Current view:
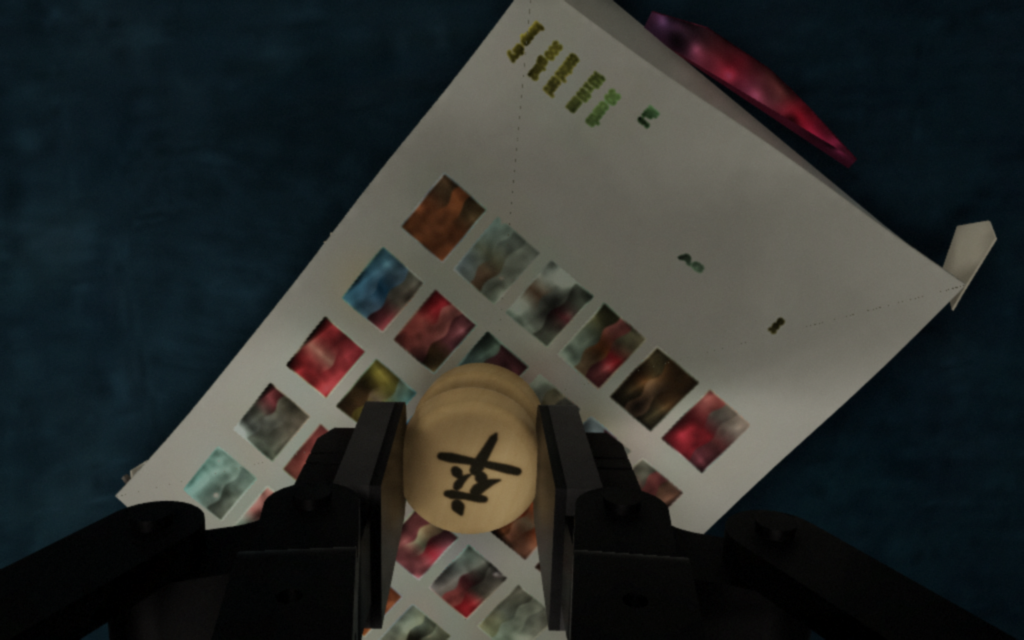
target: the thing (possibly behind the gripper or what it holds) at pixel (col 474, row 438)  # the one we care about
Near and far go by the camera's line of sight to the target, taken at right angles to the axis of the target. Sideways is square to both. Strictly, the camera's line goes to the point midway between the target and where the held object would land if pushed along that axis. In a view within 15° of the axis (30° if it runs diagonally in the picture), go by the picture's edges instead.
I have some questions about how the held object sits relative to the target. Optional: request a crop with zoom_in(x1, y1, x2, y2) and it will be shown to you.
zoom_in(370, 310, 580, 520)
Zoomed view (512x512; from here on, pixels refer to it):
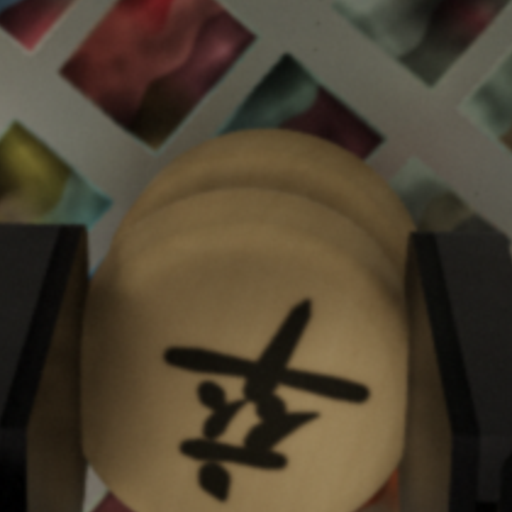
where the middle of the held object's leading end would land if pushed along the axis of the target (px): (260, 310)

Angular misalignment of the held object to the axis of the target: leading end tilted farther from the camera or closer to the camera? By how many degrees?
0 degrees
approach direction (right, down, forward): [0.14, -0.22, 0.97]
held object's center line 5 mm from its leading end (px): (245, 367)
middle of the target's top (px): (255, 313)

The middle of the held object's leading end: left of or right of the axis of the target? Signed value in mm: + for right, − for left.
0.3
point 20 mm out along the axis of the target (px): (202, 413)

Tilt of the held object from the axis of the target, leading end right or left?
left

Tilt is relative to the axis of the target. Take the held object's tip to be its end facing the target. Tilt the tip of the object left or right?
Right
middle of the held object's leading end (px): (246, 337)
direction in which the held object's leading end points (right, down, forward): [-0.03, -0.31, 0.95]
